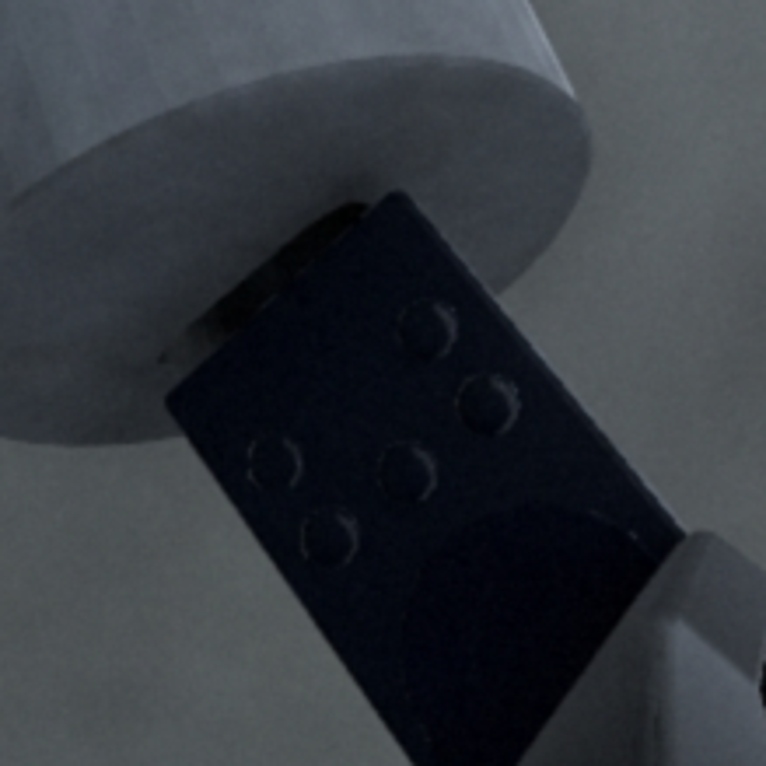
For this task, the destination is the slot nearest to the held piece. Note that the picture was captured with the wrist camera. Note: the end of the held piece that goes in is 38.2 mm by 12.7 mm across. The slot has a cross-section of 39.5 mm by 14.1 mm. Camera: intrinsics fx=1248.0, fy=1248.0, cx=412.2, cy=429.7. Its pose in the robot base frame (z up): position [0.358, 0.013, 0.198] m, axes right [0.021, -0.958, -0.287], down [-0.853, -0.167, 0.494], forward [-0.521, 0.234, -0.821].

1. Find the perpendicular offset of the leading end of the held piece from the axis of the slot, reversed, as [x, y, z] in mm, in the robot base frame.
[-10.7, 2.8, -8.4]
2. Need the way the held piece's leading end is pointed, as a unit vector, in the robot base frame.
[0.50, 0.75, -0.43]
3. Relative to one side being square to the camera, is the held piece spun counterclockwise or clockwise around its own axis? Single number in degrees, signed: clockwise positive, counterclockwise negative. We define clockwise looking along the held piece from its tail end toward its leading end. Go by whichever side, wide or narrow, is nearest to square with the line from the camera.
-12
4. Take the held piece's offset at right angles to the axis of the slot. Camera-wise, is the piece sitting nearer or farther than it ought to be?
nearer
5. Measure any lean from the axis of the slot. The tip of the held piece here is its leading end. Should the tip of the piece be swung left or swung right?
It should be swung right.
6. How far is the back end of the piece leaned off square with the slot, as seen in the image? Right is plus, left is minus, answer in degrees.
14°
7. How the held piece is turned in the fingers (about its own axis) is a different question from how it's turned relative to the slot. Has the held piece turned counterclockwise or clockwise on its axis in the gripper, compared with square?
clockwise
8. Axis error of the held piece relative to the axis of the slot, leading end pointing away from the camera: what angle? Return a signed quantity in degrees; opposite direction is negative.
1
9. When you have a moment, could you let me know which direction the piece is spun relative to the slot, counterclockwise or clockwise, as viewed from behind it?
Clockwise
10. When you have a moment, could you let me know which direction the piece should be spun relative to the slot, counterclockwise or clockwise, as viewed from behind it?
Counterclockwise
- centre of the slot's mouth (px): (274,290)
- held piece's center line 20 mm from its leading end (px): (386,428)
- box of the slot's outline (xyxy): [159, 200, 391, 364]
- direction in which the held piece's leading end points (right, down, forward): [-0.58, -0.76, 0.28]
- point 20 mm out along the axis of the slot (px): (326,425)
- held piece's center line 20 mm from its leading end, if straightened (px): (348,449)
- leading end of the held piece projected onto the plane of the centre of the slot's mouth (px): (266,241)
